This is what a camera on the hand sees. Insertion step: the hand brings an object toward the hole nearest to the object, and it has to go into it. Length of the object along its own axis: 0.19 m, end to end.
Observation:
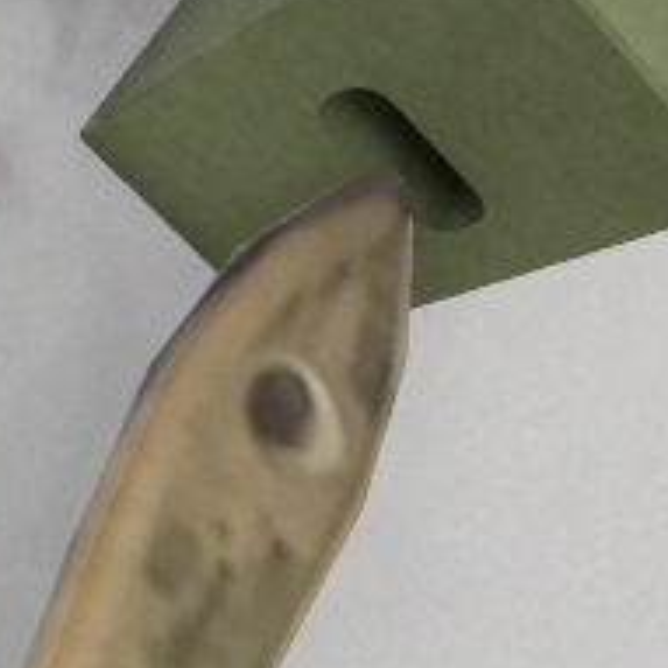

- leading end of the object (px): (383, 182)
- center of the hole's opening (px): (400, 161)
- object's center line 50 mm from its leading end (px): (197, 577)
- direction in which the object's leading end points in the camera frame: [0.40, -0.78, 0.47]
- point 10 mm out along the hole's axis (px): (345, 238)
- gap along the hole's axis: 3.1 mm
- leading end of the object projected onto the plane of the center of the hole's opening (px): (400, 158)
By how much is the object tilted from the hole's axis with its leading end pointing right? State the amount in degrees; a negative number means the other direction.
-7
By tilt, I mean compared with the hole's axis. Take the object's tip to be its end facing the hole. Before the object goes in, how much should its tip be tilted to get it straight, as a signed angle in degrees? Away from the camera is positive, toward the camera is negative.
-15°
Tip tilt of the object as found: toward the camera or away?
As found, the tip is tilted 15° away from the camera.
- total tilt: 16°
